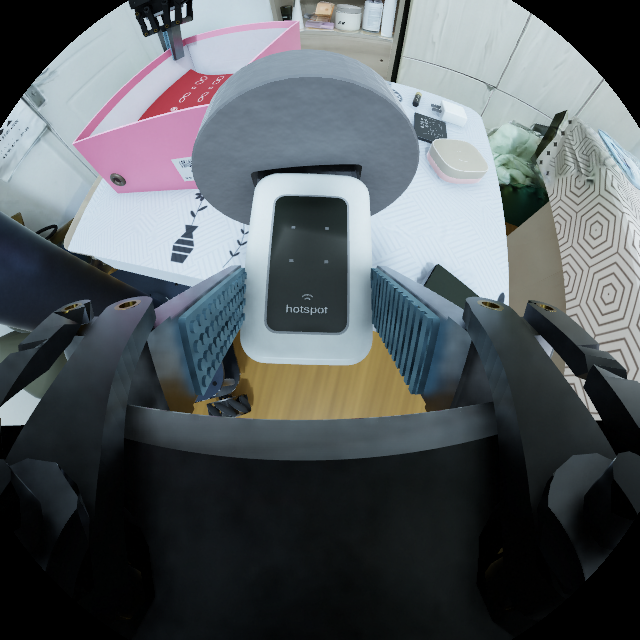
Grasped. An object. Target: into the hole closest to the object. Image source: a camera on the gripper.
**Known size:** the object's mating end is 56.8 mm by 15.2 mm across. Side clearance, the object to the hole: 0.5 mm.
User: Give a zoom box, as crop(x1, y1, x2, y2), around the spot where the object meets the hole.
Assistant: crop(180, 130, 460, 410)
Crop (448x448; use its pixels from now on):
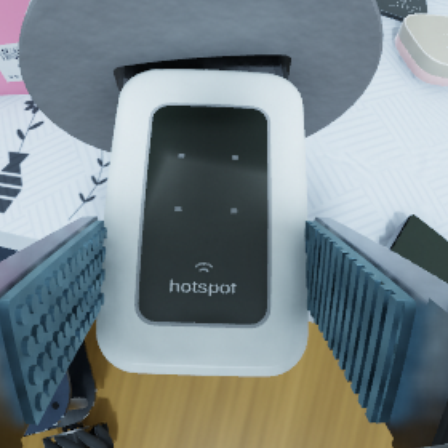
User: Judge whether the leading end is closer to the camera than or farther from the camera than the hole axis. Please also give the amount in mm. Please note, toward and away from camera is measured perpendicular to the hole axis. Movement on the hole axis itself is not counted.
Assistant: Farther, 0.2 mm
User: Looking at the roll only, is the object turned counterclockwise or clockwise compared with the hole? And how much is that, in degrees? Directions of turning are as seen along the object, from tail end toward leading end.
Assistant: Clockwise, 2.6°
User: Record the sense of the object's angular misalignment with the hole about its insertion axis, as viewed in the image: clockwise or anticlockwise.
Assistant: clockwise
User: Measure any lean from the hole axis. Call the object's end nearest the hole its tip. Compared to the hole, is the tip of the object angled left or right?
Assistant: Right.
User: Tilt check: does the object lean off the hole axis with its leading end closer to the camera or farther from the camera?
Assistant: Closer
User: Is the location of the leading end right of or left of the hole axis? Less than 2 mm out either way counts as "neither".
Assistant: Right
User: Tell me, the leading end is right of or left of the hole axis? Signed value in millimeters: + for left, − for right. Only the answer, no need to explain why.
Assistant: -2.8
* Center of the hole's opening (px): (202, 74)
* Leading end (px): (211, 79)
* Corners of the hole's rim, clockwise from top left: (111, 67), (292, 54), (286, 86), (121, 98)
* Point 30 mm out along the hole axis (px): (208, 146)
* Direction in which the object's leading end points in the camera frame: [0.03, -0.99, 0.10]
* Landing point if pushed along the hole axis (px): (211, 73)
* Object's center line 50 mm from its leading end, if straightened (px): (223, 215)
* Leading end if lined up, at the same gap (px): (203, 79)
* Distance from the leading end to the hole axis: 2.8 mm
